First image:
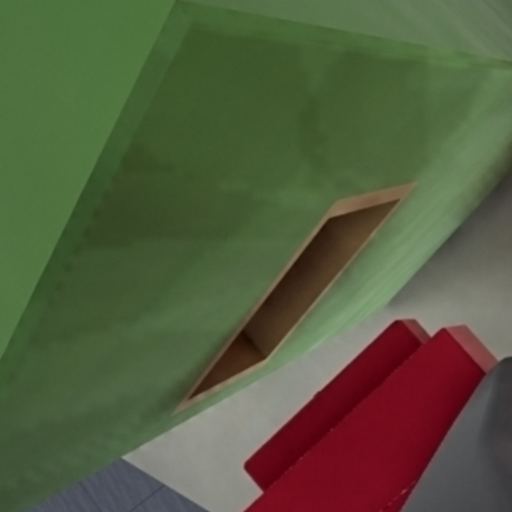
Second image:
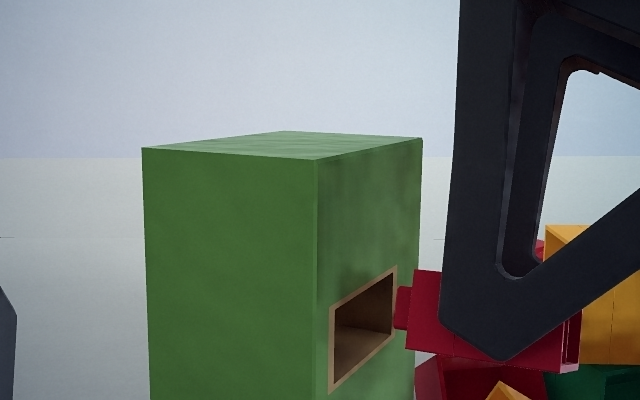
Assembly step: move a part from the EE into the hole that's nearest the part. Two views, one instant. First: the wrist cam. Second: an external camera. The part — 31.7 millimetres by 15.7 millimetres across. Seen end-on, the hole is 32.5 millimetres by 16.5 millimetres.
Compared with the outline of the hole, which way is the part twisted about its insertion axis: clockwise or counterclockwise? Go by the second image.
It's twisted clockwise.

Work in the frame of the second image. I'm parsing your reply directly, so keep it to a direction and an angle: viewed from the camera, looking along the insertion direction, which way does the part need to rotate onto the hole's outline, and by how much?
counterclockwise 20°

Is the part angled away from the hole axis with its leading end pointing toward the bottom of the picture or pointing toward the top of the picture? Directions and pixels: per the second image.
down

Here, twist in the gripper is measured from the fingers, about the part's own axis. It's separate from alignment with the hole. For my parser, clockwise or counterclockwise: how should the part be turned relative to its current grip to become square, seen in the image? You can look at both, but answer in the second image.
counterclockwise

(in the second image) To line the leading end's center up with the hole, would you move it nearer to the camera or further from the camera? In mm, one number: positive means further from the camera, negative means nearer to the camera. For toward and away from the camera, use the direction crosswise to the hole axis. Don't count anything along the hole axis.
2.4

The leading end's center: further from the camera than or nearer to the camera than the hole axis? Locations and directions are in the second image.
nearer
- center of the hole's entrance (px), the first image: (291, 301)
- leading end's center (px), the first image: (327, 389)
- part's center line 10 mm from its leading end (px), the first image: (385, 455)
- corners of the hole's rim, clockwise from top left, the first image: (328, 217), (401, 198), (266, 358), (186, 401)
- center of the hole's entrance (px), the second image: (365, 323)
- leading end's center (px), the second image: (413, 310)
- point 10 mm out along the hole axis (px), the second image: (407, 331)
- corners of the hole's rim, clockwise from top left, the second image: (334, 309), (393, 271), (391, 335), (333, 384)
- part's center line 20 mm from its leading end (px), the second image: (505, 322)
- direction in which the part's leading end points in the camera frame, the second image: [-0.89, -0.05, 0.45]
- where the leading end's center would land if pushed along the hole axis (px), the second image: (365, 301)
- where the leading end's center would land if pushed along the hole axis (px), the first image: (262, 316)

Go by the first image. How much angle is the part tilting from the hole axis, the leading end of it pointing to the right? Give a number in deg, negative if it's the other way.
1
